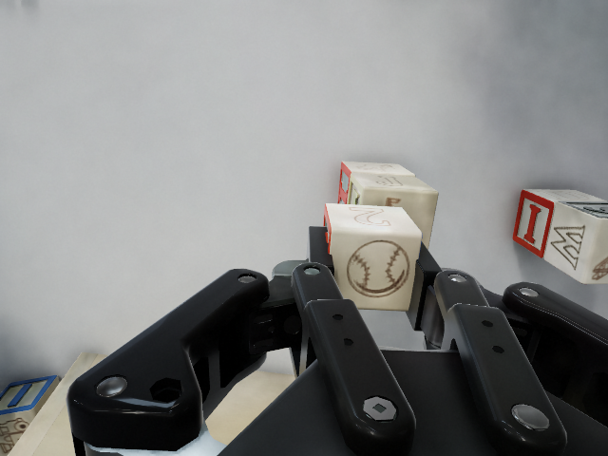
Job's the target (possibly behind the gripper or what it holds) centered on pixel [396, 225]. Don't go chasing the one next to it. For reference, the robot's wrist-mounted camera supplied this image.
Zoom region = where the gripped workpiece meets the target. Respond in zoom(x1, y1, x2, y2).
zoom(260, 80, 520, 340)
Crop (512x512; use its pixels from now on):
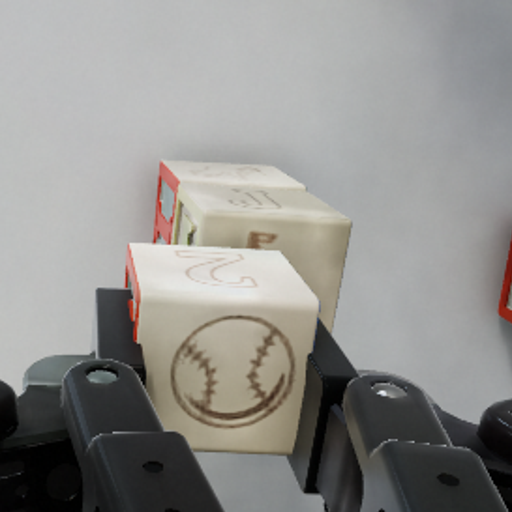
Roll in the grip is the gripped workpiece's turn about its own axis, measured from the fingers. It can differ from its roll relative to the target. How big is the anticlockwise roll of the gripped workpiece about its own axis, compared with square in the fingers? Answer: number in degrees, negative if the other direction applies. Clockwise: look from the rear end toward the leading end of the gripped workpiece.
0
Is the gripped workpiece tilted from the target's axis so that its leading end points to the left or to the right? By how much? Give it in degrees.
Right, 3°
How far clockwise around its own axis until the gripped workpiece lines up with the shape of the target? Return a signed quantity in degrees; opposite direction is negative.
1
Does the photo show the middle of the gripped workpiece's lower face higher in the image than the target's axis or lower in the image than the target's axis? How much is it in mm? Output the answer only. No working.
Lower, 5 mm
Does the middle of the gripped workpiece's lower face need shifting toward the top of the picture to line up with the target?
Yes
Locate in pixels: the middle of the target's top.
(268, 285)
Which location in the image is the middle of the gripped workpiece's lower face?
(196, 314)
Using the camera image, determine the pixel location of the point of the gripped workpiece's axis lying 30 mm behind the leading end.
(220, 378)
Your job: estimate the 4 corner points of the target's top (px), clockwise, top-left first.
(202, 209), (354, 219), (329, 356), (184, 349)
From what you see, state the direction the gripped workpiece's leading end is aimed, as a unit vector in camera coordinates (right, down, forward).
[-0.02, -0.34, 0.94]
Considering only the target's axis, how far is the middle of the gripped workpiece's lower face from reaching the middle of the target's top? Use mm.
3 mm
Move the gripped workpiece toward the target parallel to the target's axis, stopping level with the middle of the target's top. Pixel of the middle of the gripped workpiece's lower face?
(193, 310)
